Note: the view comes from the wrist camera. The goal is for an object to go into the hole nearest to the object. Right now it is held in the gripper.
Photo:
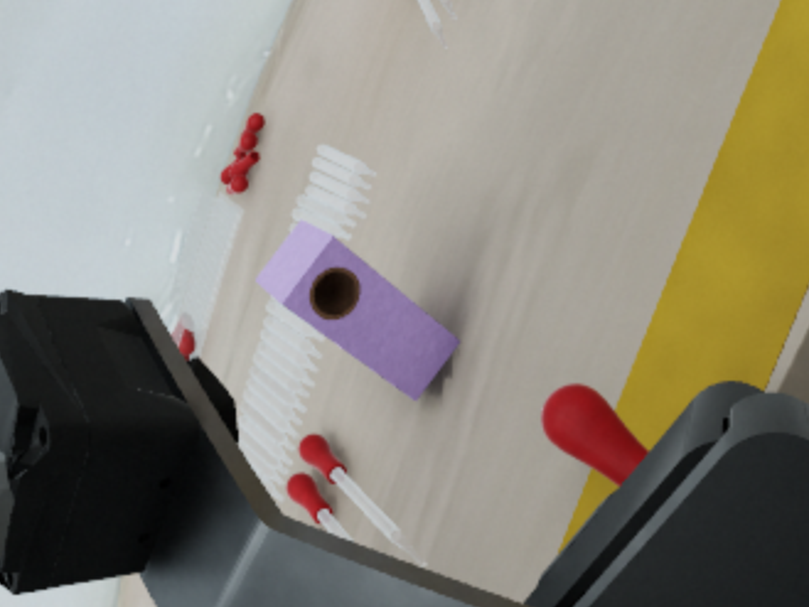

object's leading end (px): (549, 396)
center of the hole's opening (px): (335, 293)
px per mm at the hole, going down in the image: 2.7
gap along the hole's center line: 128.0 mm
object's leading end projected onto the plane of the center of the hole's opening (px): (349, 273)
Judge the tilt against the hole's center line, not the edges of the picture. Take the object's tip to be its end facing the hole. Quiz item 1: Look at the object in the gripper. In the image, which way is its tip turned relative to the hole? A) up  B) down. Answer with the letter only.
A
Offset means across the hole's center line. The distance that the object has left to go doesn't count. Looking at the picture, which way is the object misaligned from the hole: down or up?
Up
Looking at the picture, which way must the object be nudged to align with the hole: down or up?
Down
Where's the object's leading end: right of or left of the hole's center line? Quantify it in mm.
right, 6.3 mm
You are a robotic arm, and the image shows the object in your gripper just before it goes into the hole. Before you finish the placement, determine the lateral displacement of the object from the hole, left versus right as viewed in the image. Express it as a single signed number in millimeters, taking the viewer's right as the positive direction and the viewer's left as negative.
+6.3 mm
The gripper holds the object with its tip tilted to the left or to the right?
The tip is tilted to the left.
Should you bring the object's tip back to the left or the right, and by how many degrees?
The right, 20.1°
